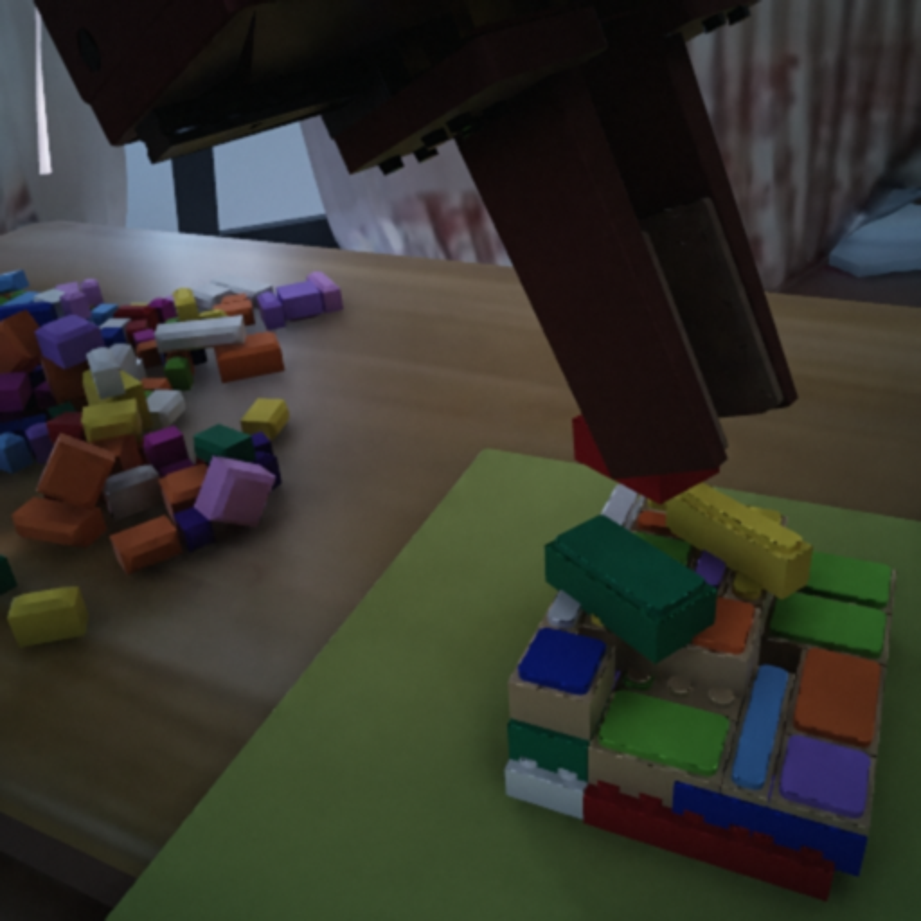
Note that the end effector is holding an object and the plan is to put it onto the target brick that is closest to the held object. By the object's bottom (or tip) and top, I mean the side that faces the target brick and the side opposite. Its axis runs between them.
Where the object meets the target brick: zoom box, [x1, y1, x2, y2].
[510, 360, 860, 710]
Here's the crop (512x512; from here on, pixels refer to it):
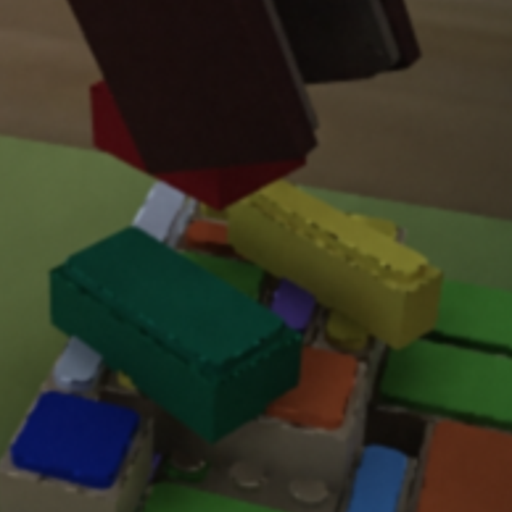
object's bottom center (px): [196, 155]
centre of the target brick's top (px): [171, 289]
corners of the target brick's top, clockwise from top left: [58, 259], [133, 222], [293, 322], [215, 368]
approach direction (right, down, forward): [0.07, 0.85, 0.52]
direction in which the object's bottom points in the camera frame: [0.12, 0.86, 0.49]
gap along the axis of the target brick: 13.7 mm
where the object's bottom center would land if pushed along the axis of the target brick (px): [193, 238]
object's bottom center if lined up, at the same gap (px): [173, 204]

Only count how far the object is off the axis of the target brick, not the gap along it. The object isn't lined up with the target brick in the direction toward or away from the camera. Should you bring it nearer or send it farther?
Nearer

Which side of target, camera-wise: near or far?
Far.

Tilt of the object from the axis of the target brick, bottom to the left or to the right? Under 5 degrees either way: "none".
none

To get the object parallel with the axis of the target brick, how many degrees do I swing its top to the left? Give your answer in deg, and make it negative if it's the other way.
-3

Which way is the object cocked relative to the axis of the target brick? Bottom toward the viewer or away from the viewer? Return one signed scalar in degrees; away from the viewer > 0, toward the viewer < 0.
-1
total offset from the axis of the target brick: 12.3 mm
